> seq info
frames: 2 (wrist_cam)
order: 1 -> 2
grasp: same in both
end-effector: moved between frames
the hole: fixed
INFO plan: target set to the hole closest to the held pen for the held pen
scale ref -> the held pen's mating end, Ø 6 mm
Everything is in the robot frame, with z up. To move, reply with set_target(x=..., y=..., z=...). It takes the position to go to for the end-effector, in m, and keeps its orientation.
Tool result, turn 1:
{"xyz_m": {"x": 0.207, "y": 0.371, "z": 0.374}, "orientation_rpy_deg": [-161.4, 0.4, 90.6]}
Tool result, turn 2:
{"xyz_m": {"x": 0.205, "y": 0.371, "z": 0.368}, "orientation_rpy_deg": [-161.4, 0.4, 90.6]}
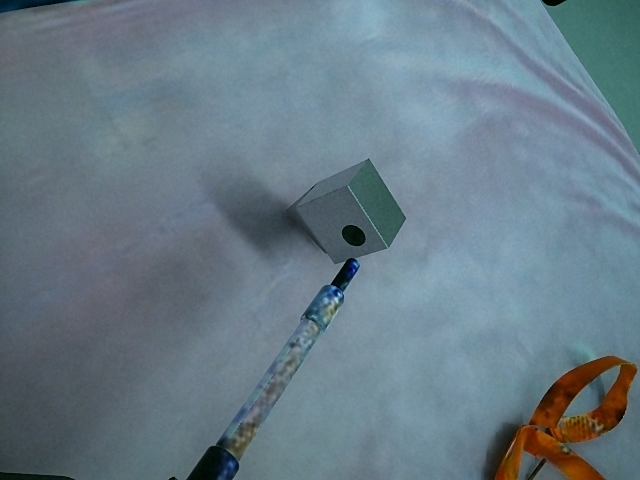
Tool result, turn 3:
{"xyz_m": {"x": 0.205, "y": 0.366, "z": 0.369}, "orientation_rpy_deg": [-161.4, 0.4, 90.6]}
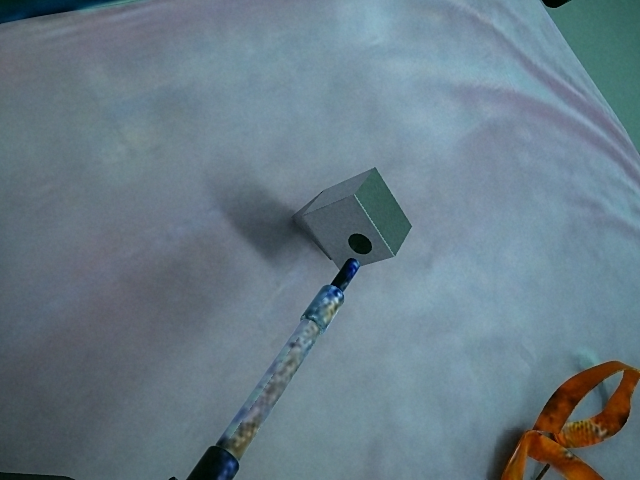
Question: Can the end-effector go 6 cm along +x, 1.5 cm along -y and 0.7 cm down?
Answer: set_target(x=0.265, y=0.351, z=0.362)

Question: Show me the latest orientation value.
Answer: [-161.4, 0.4, 90.6]
